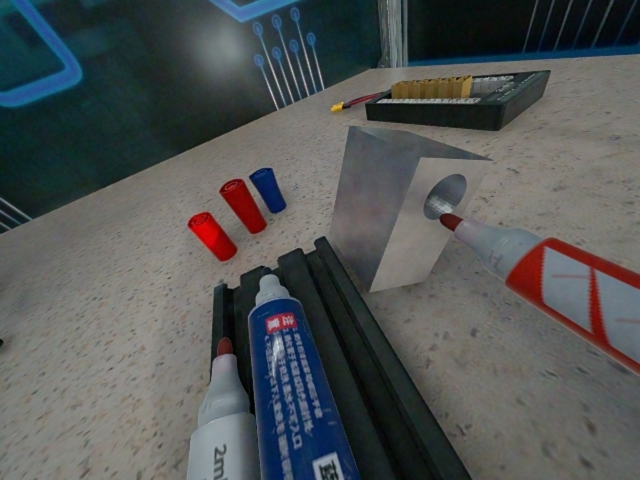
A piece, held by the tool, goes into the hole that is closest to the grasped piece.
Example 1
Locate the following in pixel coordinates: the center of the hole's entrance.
x=445, y=198
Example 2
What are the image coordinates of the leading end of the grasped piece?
x=440, y=216
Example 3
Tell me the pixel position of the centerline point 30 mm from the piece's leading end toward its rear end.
x=546, y=273
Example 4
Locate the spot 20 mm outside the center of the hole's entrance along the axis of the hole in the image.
x=504, y=232
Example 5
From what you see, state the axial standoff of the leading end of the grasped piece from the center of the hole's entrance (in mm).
1.5 mm
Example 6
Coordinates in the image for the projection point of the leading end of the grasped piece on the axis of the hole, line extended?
x=448, y=200
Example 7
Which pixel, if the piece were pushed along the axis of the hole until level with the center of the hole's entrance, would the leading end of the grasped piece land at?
x=437, y=213
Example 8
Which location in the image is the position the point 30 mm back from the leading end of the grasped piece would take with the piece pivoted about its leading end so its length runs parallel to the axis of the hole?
x=537, y=280
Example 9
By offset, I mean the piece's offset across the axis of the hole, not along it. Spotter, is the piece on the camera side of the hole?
No
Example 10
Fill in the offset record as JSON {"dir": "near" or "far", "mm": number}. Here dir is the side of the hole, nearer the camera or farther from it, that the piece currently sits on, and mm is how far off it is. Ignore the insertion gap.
{"dir": "far", "mm": 2.3}
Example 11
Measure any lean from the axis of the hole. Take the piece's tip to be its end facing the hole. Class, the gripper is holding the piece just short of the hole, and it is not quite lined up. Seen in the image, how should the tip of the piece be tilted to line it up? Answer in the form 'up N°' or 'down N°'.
up 5°
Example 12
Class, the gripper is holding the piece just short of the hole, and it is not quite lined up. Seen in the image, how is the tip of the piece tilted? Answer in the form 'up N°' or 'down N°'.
down 5°
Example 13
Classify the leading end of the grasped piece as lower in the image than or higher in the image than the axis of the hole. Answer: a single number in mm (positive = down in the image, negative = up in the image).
5.3
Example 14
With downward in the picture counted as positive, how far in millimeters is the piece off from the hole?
+5.3 mm
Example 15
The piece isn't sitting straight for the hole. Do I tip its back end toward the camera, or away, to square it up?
Toward
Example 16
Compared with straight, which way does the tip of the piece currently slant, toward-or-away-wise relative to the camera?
Toward the camera
